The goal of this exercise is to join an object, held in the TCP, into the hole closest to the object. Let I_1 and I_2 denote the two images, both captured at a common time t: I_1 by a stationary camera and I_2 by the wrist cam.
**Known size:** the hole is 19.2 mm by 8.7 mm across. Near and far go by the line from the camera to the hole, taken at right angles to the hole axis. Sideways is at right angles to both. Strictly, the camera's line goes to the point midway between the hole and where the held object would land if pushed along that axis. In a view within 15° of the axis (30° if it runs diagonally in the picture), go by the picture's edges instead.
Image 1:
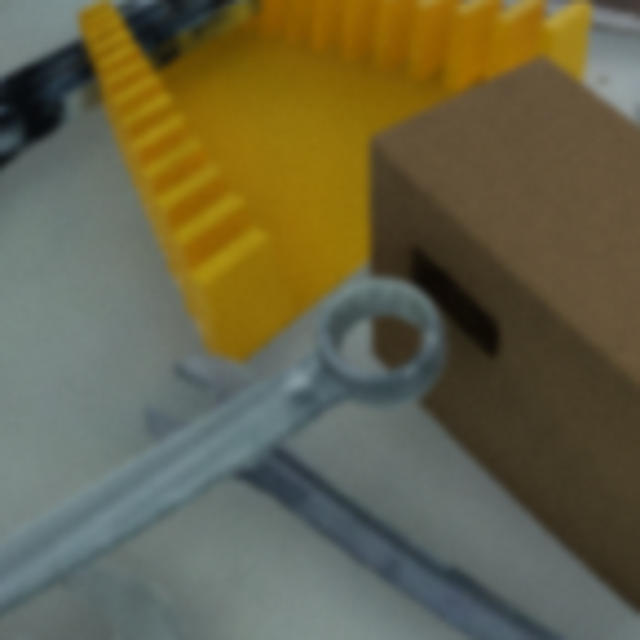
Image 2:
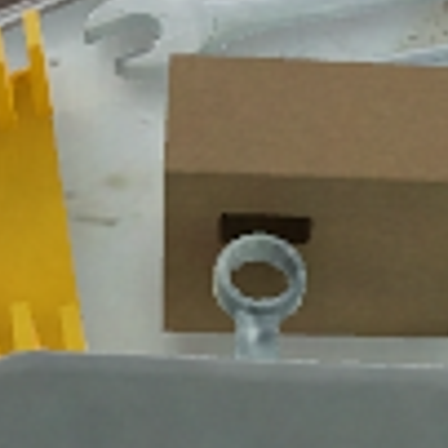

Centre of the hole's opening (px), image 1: [453, 301]
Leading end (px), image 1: [433, 309]
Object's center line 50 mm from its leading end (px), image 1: [129, 499]
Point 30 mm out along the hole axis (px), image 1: [276, 407]
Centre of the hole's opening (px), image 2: [264, 229]
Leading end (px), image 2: [261, 241]
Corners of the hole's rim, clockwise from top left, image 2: [217, 213], [314, 216], [310, 245], [215, 242]
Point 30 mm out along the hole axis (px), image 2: [267, 350]
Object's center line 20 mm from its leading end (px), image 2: [256, 329]
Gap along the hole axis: 3.1 mm
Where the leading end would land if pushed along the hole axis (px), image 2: [261, 229]
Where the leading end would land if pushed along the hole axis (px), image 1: [450, 299]
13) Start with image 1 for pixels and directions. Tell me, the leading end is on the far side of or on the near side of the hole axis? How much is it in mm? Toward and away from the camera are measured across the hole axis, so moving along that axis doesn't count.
Far side, 0.5 mm
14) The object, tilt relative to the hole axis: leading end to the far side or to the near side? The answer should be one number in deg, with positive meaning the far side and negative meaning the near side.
-8
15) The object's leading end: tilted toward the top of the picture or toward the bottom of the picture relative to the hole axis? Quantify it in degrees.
Up, 1 degree
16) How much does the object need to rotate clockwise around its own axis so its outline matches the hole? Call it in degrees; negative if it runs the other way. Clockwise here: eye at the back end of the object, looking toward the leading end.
-1
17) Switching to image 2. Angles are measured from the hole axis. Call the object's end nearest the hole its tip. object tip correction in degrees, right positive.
-4
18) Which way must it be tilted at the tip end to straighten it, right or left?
left
